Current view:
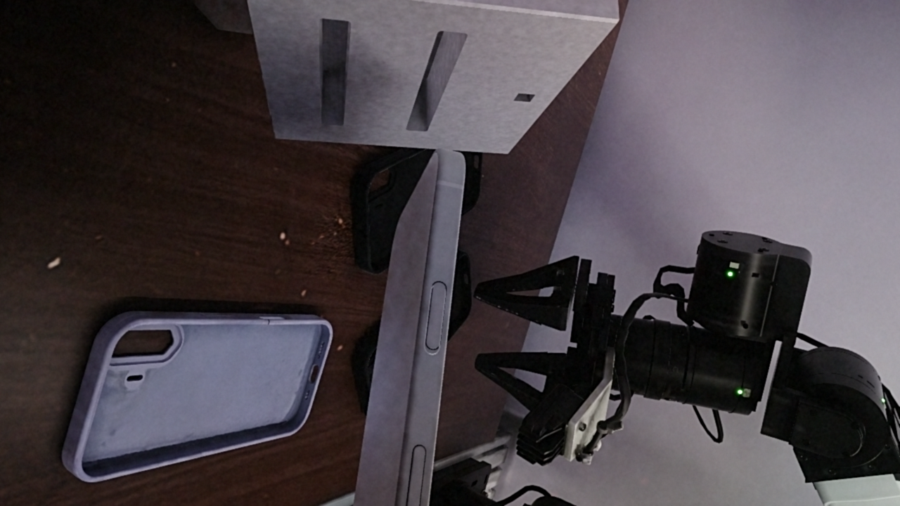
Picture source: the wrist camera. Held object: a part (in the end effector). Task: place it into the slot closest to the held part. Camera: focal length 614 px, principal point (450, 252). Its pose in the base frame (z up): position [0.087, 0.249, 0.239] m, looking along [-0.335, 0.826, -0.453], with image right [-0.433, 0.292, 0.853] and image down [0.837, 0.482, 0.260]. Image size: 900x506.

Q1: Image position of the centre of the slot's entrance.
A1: (431, 89)
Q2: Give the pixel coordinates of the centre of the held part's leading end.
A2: (426, 187)
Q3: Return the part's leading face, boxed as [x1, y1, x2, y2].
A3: [398, 142, 462, 221]
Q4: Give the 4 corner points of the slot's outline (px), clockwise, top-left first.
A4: (438, 30), (468, 33), (427, 131), (405, 130)
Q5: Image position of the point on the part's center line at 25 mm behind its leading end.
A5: (417, 257)
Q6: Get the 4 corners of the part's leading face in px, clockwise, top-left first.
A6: (437, 142), (462, 148), (418, 221), (398, 217)
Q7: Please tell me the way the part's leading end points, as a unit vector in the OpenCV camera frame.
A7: [0.11, -0.93, 0.35]
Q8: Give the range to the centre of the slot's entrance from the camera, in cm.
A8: 21.3 cm
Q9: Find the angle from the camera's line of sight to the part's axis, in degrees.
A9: 63.4
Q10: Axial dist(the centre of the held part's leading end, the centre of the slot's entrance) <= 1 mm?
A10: No
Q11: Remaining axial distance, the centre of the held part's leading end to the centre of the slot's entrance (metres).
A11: 0.0324 m
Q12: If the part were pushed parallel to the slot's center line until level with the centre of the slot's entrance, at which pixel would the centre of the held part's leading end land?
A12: (426, 96)
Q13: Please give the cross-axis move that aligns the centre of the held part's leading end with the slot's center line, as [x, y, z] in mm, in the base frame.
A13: [0.0, -3.7, 3.4]
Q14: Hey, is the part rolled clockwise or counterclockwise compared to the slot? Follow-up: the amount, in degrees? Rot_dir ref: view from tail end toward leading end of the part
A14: 3.9° clockwise
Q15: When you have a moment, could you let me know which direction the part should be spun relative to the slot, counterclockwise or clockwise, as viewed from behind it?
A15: Counterclockwise
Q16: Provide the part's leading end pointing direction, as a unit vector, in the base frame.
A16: [-0.94, -0.12, -0.31]
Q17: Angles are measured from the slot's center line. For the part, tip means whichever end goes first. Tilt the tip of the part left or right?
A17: Left
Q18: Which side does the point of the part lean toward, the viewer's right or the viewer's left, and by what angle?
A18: The viewer's right, 6.7°
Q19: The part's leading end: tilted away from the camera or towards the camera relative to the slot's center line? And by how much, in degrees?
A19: 9.7° away
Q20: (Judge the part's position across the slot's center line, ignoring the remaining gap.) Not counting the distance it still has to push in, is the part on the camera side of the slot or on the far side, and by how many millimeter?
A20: On the far side, 4.8 mm.
